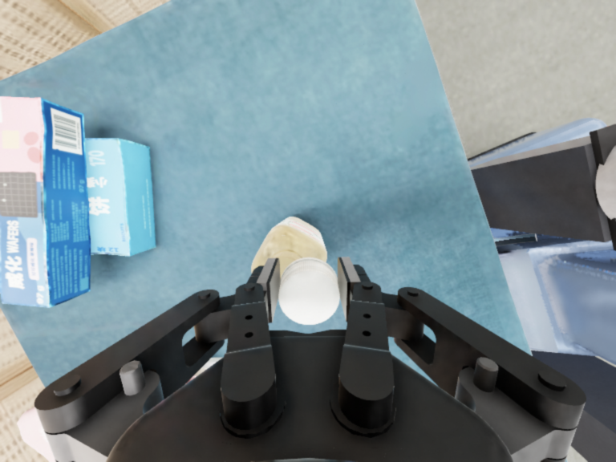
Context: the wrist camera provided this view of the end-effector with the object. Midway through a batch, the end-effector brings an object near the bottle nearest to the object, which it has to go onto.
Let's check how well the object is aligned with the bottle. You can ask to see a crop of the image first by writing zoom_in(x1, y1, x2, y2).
zoom_in(240, 190, 410, 360)
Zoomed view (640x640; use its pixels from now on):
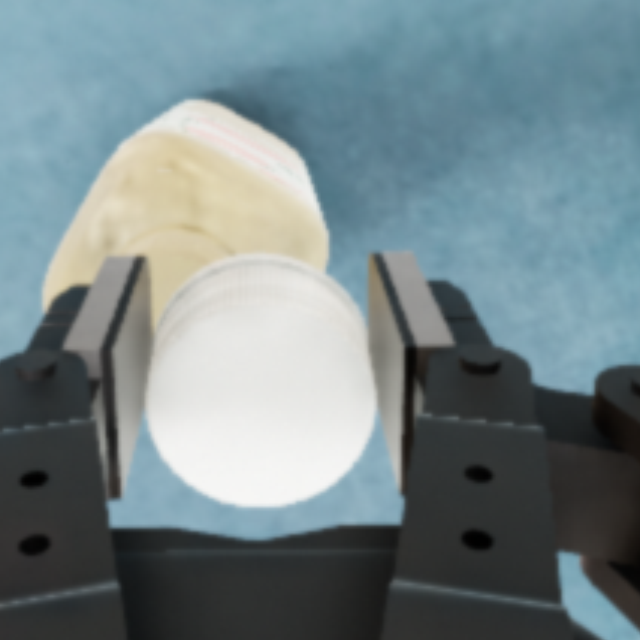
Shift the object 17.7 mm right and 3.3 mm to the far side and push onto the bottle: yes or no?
No. That move goes the wrong way. Swing the object's rear end 8° to the near side, pivoting on its leading end. Move the object 17.7 mm left and 3.3 mm to the far side. Then push it straight on.
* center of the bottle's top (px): (166, 329)
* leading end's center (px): (260, 354)
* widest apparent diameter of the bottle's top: 168 px
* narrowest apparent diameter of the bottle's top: 162 px
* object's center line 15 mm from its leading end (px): (260, 397)
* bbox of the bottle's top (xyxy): [82, 248, 249, 410]
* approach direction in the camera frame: [0.01, -0.11, 0.99]
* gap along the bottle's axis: 14.7 mm
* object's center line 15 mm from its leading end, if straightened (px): (260, 384)
